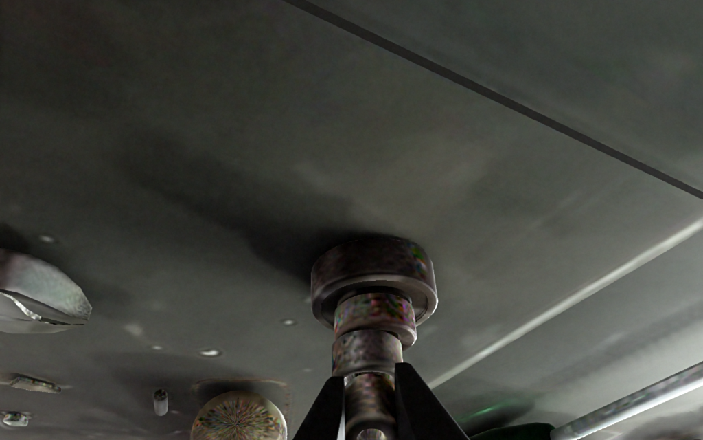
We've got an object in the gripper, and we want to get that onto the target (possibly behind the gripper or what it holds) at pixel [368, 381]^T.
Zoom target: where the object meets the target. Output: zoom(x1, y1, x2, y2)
zoom(270, 280, 430, 440)
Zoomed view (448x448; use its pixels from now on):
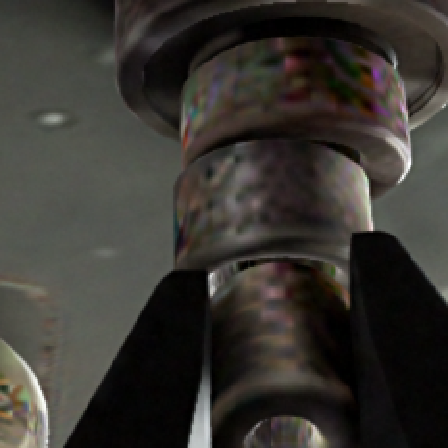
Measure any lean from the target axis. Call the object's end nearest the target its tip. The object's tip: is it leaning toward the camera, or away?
away
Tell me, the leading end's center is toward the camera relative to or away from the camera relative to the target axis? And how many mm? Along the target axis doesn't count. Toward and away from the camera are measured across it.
4.7 mm toward
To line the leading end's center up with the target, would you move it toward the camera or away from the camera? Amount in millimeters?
4.7 mm away
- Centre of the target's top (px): (275, 285)
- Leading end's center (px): (280, 313)
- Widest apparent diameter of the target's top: 202 px
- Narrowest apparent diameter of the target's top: 78 px
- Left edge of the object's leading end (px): (203, 317)
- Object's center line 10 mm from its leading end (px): (285, 419)
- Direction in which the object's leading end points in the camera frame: [-0.01, -0.45, 0.89]
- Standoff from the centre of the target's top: 4.0 mm
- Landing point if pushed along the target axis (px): (277, 261)
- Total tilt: 25°
